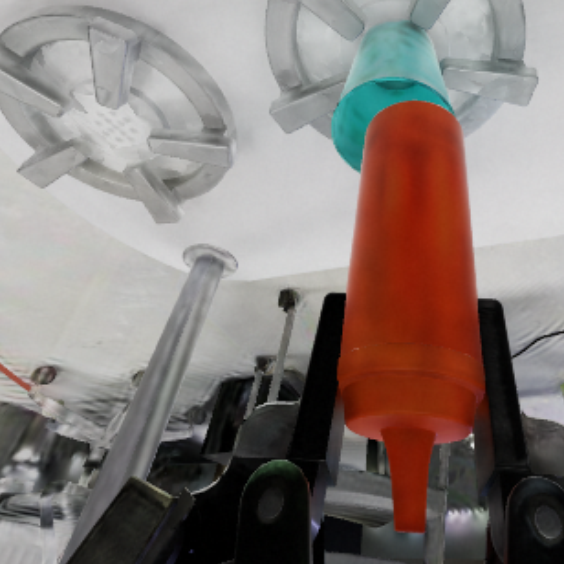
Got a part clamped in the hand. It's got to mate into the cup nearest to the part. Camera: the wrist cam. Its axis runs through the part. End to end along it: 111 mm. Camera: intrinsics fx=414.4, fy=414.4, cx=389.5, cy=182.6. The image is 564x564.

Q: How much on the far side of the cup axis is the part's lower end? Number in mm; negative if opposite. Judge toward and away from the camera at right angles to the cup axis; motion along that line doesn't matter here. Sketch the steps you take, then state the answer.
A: Leading end at (414, 139), cup at (394, 135)
Gap along the axis ≈ 6.9 mm
Pushed straight in, it lands at (414, 128)
Its miss has a component of 6.6 px toward the camera
Scale that way ≈ 2.15 px/mm
Offset = 6.6 / 2.15 = 3.1 mm
=> -3.1
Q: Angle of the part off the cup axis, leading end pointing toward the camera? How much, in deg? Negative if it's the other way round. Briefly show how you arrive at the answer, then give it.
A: If it were straight, the part would be seen about 36° from end-on
It's seen about 40° from end-on
Its tail end leans 40 - 36 = 4° away from the camera, so its leading end points toward the camera
=> +4
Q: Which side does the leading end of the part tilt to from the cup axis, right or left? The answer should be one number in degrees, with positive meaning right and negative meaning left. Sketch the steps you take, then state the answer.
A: Leading end at (414, 139)
50 mm back along its center line: (411, 253)
If it were straight, that would be at (417, 246)
The difference has a component of 4.9 px left
At about 3.57 px/mm, that's 4.9 / 3.57 = 1.4 mm
Its tail end leans asin(1.4 / 50) = 2° that way, so its leading end points right
=> +2
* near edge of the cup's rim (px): (393, 80)
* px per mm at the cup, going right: 2.6
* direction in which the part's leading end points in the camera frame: [0.05, -0.72, 0.69]
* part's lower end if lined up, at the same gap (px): (393, 146)
